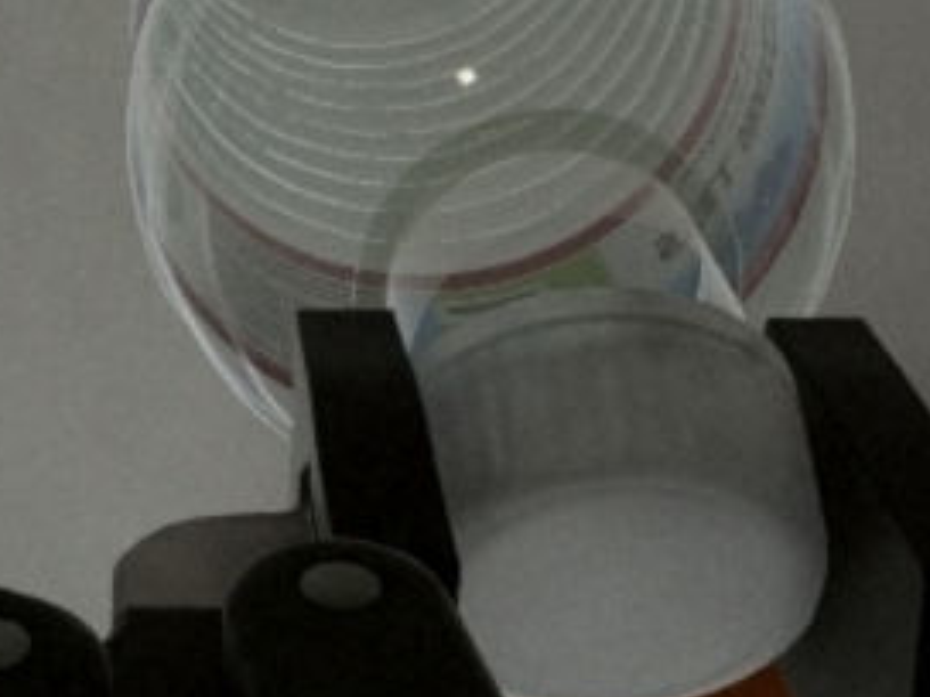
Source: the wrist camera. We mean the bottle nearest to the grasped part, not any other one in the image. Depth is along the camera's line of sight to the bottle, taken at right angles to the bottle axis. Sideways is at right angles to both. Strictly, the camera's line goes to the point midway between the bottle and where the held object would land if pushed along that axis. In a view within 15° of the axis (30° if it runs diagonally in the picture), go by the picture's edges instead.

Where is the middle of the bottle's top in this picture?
[549, 299]
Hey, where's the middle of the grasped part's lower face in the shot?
[588, 426]
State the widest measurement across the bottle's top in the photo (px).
395 px
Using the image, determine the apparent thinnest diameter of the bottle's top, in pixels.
353 px
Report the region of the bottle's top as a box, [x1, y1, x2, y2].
[354, 115, 744, 474]
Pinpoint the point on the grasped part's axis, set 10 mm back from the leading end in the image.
[605, 546]
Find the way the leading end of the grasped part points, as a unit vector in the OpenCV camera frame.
[-0.01, -0.70, 0.71]
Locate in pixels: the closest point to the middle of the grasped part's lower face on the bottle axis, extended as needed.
[595, 421]
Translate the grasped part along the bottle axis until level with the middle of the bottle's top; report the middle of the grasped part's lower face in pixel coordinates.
[542, 303]
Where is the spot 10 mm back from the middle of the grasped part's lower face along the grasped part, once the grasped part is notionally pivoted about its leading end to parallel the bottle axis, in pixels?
[614, 496]
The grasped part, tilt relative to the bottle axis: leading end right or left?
Right
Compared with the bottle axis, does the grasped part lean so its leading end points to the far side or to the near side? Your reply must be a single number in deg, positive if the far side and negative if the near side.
-23
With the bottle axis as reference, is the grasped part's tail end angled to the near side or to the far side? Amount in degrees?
Far side, 23°
